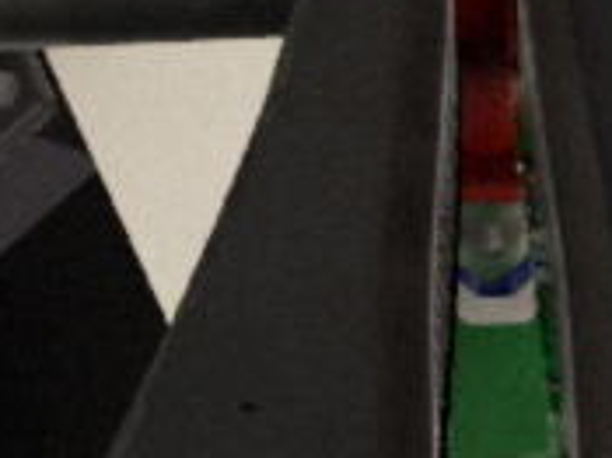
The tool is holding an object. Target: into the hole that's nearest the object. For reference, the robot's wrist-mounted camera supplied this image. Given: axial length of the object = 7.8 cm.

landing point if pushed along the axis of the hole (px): [490, 280]
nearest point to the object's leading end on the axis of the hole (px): [492, 240]
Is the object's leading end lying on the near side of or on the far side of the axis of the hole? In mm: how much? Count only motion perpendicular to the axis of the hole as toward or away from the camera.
near side, 1.8 mm
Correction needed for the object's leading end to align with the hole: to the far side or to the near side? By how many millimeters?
far side, 1.8 mm
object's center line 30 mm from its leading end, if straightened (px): [475, 49]
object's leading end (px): [489, 262]
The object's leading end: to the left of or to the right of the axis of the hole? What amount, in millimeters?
left, 0.4 mm
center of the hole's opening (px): [494, 259]
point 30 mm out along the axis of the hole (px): [481, 51]
